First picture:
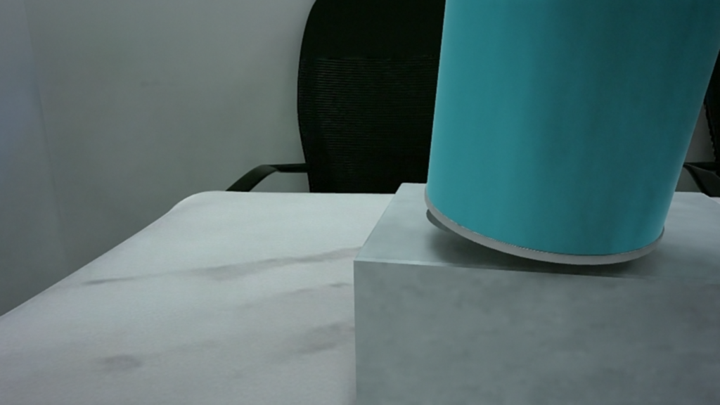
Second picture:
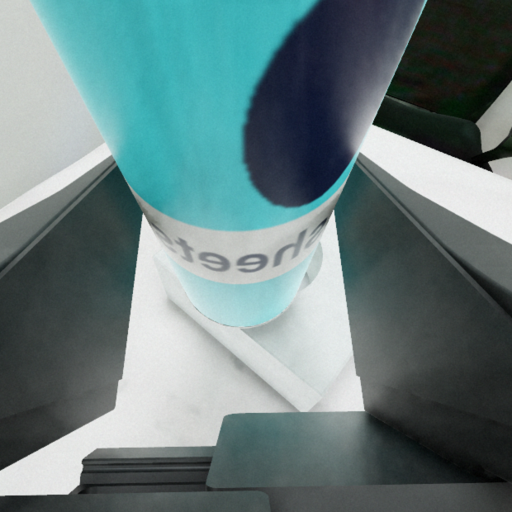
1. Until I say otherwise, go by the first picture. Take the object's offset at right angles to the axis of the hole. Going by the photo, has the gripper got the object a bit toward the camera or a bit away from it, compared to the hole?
A bit toward the camera, 25 mm.

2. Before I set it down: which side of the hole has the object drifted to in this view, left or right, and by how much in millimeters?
Right, 4 millimeters

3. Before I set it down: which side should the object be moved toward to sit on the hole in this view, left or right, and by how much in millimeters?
Left, 4 millimeters

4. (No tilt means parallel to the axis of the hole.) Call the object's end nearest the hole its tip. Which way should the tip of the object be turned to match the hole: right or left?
Right

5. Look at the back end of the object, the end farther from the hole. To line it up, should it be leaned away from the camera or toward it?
Away

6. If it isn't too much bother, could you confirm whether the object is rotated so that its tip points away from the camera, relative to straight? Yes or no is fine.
Yes
